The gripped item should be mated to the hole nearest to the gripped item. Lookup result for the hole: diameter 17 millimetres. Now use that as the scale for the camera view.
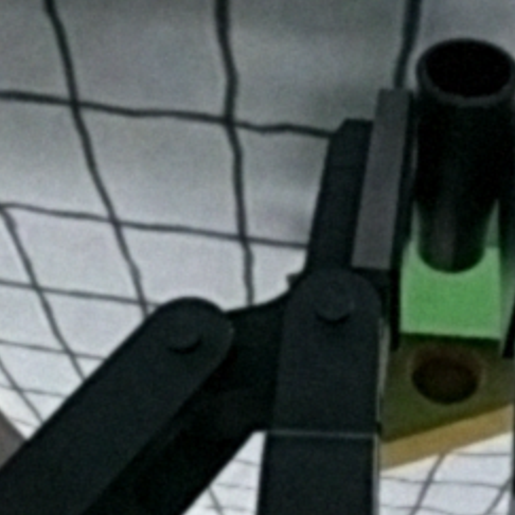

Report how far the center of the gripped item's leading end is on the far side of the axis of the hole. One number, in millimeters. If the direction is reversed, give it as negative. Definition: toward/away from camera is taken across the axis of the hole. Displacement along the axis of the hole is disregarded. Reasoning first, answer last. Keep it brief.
Leading end at (450, 245), hole at (446, 370)
Gap along the axis ≈ 45.0 mm
Pushed straight in, it lands at (436, 354)
Its miss has a component of 14.6 px away from the camera
Scale that way ≈ 3.8 px/mm
Offset = 14.6 / 3.8 = 3.8 mm
Final answer: +3.8
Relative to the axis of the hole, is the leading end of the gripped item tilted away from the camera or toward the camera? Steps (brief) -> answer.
If it were straight, the gripped item would be seen about 35° from end-on
It's seen about 37° from end-on
Its rear end leans 37 - 35 = 2° away from the camera, so its leading end points toward the camera
Final answer: Toward
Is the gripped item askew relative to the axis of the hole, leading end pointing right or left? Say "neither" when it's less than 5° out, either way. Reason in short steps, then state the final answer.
Leading end at (450, 245)
30 mm back along its center line: (461, 132)
If it were straight, that would be at (463, 137)
The difference has a component of 2.5 px left
At about 6.25 px/mm, that's 2.5 / 6.25 = 0.4 mm
Its rear end leans asin(0.4 / 30) = 1° that way, so its leading end points right
Final answer: neither
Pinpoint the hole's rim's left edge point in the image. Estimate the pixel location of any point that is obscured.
(409, 365)
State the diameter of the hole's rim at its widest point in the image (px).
73
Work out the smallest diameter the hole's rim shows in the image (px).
65
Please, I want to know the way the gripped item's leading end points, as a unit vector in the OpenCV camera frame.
[-0.05, 0.67, 0.74]
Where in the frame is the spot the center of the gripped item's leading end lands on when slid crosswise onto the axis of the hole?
(462, 264)
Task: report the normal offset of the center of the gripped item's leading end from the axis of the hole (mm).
4.7
